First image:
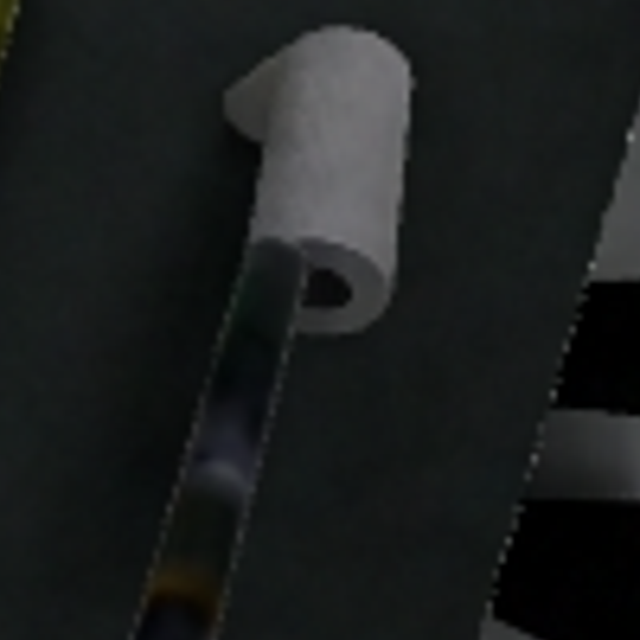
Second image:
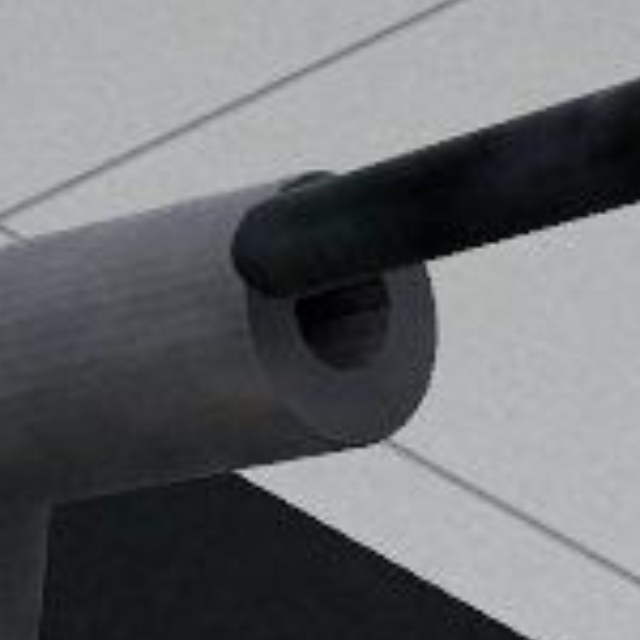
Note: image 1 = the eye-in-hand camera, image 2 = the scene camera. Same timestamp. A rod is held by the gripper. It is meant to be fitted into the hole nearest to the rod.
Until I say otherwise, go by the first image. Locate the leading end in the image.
(279, 253)

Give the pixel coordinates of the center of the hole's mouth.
(316, 288)

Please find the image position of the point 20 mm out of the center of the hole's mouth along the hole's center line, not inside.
(297, 425)

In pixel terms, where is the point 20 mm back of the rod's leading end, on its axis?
(245, 379)

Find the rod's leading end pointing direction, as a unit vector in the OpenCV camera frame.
[0.17, -0.56, 0.81]

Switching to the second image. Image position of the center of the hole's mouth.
(343, 308)

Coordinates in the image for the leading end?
(265, 253)

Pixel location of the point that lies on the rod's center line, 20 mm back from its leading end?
(468, 192)

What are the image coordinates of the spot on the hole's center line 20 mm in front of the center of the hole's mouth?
(571, 261)

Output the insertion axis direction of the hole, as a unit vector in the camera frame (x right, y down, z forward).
[-0.78, 0.07, 0.62]

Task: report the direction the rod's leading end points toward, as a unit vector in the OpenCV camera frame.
[-0.71, 0.08, 0.70]

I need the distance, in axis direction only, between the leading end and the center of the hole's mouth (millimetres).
1.9 mm

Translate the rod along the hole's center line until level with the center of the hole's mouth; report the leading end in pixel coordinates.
(244, 258)

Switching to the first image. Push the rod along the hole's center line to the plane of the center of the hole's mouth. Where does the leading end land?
(281, 240)

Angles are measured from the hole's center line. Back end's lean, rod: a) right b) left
b

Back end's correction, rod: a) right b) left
a

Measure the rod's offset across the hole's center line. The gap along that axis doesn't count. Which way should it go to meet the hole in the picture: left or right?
Right

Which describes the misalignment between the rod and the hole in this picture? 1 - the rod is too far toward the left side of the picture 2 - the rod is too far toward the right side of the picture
1

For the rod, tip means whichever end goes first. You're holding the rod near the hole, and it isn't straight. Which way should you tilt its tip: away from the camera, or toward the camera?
toward

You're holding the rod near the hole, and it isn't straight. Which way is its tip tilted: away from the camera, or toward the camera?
away

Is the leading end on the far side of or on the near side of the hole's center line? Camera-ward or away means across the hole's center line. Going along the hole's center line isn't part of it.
near side

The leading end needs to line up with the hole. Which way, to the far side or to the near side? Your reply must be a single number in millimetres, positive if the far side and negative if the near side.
+7.7
